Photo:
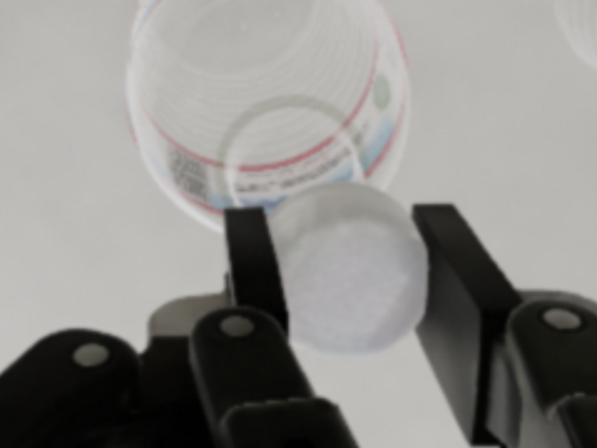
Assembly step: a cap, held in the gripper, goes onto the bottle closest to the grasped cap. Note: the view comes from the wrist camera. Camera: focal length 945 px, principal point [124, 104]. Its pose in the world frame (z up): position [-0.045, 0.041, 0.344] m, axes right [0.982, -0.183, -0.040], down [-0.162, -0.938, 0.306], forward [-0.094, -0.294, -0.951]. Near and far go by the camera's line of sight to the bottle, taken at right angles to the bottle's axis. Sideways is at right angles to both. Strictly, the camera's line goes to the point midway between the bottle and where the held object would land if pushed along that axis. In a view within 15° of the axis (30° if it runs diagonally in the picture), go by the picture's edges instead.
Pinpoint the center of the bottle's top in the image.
[299, 191]
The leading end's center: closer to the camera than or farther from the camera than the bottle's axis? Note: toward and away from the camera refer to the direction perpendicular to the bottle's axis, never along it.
Farther
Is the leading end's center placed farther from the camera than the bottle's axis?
Yes
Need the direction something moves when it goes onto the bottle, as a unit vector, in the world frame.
[0.00, 0.00, -1.00]
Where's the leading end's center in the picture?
[336, 256]
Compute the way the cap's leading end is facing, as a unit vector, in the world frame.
[0.01, -0.03, -1.00]
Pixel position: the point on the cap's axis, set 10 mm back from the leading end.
[346, 283]
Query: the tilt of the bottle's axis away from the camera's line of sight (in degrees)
24.3
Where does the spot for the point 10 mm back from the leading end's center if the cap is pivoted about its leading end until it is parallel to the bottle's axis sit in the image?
[347, 284]
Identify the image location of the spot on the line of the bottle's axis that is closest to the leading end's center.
[300, 195]
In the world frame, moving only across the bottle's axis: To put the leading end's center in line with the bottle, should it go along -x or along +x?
-x
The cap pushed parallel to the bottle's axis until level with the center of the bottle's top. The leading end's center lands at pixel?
[335, 251]
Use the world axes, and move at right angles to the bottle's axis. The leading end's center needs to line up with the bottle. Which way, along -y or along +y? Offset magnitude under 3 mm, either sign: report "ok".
+y
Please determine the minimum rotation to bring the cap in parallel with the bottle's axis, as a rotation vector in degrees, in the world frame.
[1, 1, 0]
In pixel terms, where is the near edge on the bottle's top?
[277, 133]
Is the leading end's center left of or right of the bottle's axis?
Right
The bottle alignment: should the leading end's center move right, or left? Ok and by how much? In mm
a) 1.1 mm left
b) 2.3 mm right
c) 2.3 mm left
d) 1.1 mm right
c
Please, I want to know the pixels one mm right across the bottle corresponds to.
5.9
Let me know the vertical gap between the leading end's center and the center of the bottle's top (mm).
1.7
